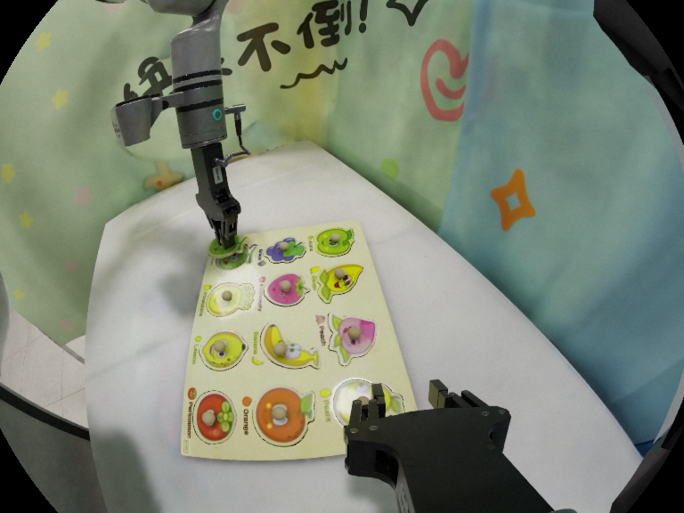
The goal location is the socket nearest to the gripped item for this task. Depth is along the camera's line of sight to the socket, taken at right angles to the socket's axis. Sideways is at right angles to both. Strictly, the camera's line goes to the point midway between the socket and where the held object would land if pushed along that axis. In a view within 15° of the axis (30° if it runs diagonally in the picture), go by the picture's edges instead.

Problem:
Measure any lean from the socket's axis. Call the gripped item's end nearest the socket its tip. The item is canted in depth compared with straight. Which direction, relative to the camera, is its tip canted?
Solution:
Toward the camera
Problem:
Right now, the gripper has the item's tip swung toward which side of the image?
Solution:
Left
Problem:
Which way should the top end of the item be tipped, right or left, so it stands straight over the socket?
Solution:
It should be tipped left.
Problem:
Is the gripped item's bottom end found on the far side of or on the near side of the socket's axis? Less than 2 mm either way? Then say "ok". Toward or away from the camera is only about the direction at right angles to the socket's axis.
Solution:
far side
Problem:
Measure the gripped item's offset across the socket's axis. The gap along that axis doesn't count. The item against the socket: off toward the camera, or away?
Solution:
away
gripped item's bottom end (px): (228, 245)
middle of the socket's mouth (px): (236, 254)
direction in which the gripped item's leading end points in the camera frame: [0.00, 0.78, 0.62]
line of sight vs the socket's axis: 50°
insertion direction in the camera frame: [0.03, 0.70, 0.72]
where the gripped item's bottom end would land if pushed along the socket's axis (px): (229, 248)
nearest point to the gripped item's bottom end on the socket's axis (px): (235, 251)
